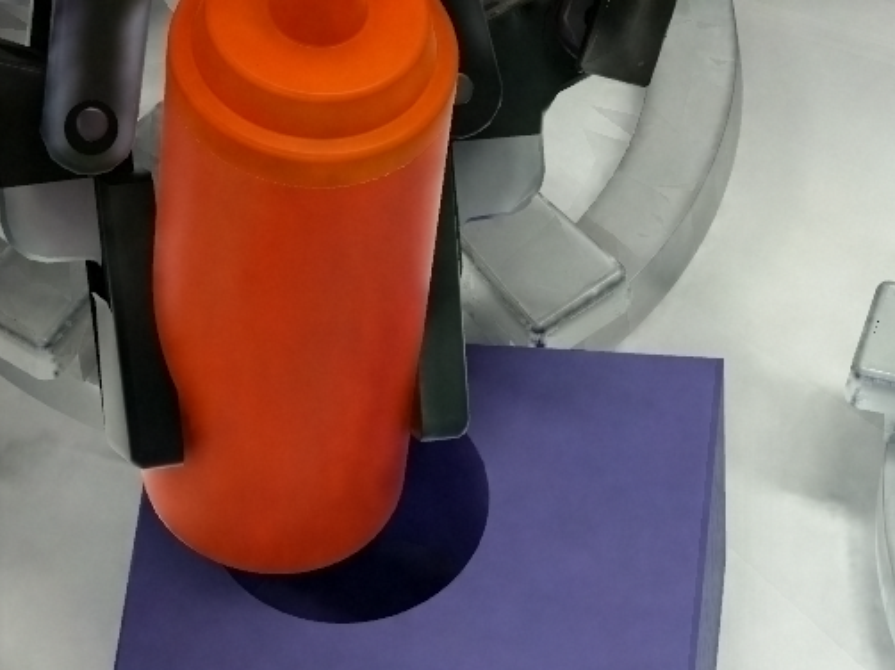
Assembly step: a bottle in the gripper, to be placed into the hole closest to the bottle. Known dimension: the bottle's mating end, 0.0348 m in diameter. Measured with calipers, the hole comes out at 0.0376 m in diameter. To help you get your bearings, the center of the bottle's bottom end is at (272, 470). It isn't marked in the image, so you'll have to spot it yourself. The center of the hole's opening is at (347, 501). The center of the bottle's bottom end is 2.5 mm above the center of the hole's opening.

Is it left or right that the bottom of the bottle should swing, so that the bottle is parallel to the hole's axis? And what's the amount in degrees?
Right, 8 deg
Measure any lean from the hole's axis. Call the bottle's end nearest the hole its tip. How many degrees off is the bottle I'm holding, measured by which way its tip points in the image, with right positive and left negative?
-8°
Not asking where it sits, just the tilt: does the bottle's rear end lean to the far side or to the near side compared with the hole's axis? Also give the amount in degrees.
Far side, 2 deg
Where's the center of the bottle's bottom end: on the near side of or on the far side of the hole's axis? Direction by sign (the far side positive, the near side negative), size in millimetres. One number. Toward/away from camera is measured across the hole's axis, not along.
4.7
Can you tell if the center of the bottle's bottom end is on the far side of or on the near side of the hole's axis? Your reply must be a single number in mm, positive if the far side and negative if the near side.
4.7
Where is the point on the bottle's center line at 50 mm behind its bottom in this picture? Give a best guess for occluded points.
(295, 236)
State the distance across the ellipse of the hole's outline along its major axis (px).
285 px
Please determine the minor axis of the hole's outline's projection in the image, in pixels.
239 px
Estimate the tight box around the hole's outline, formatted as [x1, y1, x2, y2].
[205, 382, 489, 623]
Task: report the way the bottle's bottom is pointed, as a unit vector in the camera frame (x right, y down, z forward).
[-0.12, 0.58, 0.81]
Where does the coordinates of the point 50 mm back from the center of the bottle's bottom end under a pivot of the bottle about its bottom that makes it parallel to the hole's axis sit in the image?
(240, 253)
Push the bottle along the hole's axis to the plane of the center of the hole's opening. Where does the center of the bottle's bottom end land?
(273, 480)
